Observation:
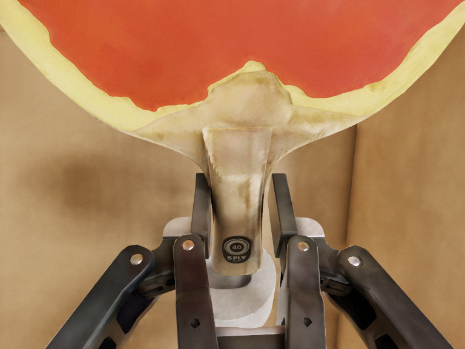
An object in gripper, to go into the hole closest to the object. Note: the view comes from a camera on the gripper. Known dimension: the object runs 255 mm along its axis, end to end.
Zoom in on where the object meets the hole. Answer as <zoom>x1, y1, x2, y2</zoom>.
<zoom>60, 69, 340, 349</zoom>
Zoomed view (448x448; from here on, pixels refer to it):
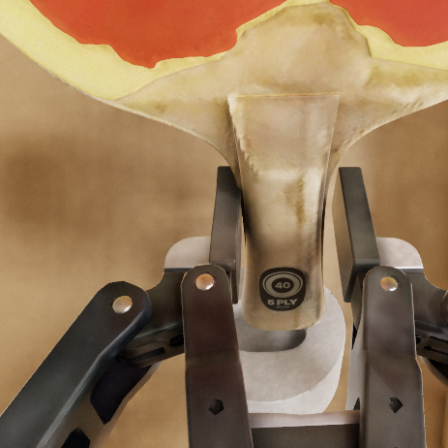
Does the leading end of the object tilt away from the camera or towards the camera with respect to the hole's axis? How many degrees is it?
Away, 5 degrees
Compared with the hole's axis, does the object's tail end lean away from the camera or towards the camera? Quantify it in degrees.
Towards, 5 degrees
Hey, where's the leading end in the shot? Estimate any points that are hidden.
(283,303)
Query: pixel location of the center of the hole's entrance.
(266,324)
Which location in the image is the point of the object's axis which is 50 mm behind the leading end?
(287,220)
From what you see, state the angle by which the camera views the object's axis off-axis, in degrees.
31 degrees
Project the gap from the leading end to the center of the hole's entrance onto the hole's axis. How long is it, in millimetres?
14.5 mm
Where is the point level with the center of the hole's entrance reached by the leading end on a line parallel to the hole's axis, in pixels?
(282,325)
